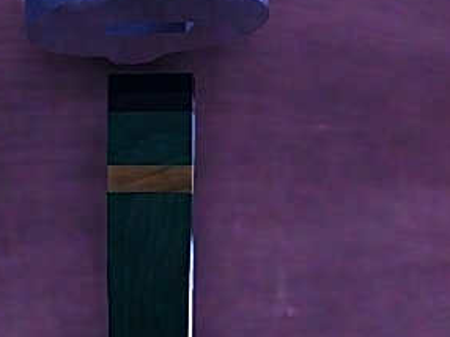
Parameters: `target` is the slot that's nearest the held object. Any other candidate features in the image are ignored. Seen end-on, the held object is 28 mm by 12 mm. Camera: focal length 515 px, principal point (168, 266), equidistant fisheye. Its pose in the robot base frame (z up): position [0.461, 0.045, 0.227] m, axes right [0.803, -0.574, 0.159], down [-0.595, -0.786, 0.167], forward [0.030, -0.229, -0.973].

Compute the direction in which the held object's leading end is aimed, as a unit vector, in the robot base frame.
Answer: [0.59, 0.81, 0.02]
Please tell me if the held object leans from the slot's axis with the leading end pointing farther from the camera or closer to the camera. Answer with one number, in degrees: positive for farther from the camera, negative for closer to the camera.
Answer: 0
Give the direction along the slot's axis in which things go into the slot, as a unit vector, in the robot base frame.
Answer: [0.51, 0.86, 0.00]
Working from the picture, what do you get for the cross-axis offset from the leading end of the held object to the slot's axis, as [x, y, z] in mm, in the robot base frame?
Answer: [0.1, -0.1, 0.7]
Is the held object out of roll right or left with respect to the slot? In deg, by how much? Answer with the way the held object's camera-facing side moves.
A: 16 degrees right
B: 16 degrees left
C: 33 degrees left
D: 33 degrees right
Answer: B
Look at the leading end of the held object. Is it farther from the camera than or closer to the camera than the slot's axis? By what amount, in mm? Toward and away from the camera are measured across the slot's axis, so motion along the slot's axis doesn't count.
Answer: Farther, 1 mm
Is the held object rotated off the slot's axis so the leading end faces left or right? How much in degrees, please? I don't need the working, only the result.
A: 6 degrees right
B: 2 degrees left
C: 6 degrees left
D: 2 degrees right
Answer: A
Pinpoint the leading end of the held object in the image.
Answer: (152, 75)
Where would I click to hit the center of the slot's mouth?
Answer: (148, 28)
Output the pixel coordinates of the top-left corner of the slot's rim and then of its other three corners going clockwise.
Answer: (106, 26), (195, 21), (187, 32), (104, 36)
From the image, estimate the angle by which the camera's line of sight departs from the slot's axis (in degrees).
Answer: 74 degrees
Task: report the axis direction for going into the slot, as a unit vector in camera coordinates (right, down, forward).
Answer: [-0.09, -0.98, -0.18]
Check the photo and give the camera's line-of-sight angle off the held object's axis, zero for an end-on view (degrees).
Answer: 80 degrees
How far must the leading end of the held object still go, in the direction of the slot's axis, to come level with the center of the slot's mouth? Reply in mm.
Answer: 17 mm
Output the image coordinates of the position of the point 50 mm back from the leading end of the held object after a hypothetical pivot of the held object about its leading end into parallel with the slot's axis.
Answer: (165, 222)
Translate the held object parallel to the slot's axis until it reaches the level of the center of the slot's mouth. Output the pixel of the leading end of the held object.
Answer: (148, 29)
